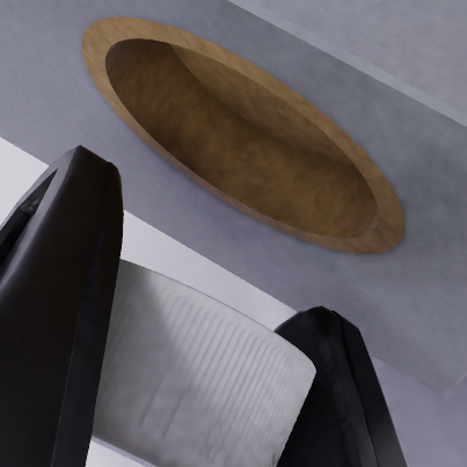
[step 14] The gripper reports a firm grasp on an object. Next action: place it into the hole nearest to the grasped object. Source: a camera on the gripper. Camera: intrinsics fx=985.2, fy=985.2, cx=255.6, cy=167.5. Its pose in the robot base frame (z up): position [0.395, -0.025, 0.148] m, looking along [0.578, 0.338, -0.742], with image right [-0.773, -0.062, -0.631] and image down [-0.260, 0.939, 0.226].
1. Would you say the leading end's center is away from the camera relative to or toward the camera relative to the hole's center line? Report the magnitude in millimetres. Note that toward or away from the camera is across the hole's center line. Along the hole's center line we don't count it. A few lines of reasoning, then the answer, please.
Leading end at [187, 313], hole at [237, 145]
Gap along the axis ≈ 16.3 mm
Pushed straight in, it lands at [265, 193]
Its miss has a component of 25.0 px away from the camera
Scale that way ≈ 3.0 px/mm
Offset = 25.0 / 3.0 = 8.3 mm
Answer: away, 8.3 mm
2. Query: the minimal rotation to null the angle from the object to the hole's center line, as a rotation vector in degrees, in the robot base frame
[5, 4, -3]
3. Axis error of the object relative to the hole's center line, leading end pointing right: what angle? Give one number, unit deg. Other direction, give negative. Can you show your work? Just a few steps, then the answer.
Leading end at [187, 313]
10 mm back along its center line: [146, 400]
If it were straight, that would be at [136, 394]
The difference has a component of 11.9 px right
At about 9.55 px/mm, that's 11.9 / 9.55 = 1.2 mm
Its tail end leans asin(1.2 / 10) = 7° that way, so its leading end points left
Answer: -7
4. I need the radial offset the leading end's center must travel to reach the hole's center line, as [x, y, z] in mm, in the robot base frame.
[-0.9, -7.4, 6.5]
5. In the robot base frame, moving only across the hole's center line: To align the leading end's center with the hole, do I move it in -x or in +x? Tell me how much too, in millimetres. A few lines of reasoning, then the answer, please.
Move right ≈ -5.4 mm, along [-0.79, 0.46, -0.41]
Move away from the camera ≈ -8.3 mm, along [0.62, 0.59, -0.52]
x: -5.4 × -0.79 + -8.3 × 0.62 = -0.9 mm
Answer: -x, 0.9 mm
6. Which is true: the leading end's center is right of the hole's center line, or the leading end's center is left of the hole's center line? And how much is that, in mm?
right, 5.4 mm
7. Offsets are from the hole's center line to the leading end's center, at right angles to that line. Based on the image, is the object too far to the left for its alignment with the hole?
No
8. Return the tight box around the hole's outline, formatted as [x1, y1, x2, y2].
[105, 38, 377, 238]
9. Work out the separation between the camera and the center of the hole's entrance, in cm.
10.4 cm
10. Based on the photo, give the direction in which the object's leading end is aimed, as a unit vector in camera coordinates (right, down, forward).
[0.41, -0.86, 0.32]
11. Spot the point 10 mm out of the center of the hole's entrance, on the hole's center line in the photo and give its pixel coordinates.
[186, 222]
